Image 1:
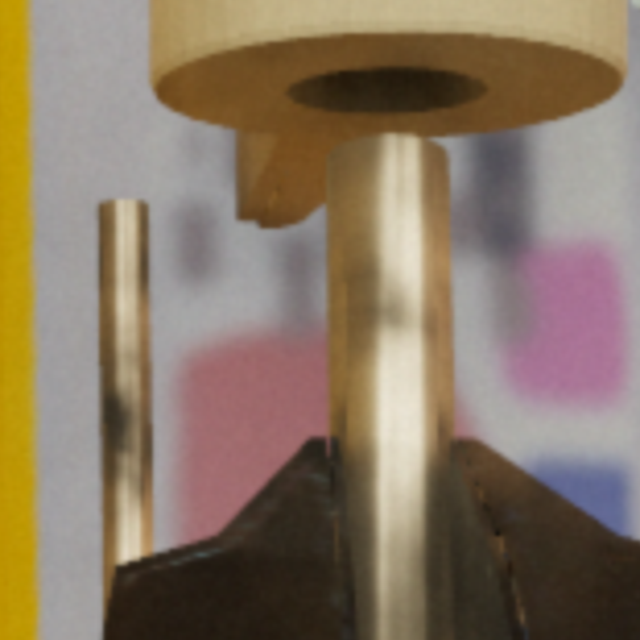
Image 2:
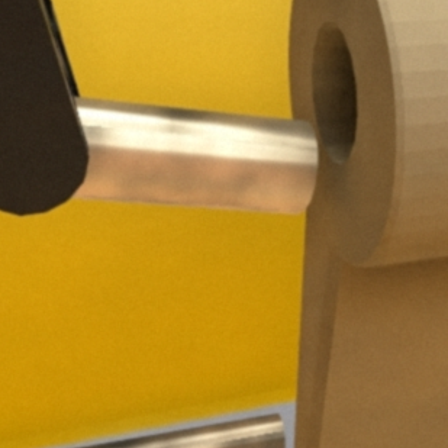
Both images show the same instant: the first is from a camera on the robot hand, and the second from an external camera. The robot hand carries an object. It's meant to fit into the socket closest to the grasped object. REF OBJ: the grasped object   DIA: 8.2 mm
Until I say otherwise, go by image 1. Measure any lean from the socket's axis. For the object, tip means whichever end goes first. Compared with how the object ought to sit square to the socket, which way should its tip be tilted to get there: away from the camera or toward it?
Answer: Toward it

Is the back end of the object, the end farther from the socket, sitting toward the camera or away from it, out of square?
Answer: Toward the camera

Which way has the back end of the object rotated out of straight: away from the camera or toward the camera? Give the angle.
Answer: Toward the camera, 11°

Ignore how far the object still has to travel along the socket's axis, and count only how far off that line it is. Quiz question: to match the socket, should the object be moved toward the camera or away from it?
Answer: Toward it

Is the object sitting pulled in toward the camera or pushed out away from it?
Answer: Pushed out away from the camera, 7.0 mm.

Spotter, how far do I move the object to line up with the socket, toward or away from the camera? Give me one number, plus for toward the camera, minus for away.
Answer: +7.0 mm
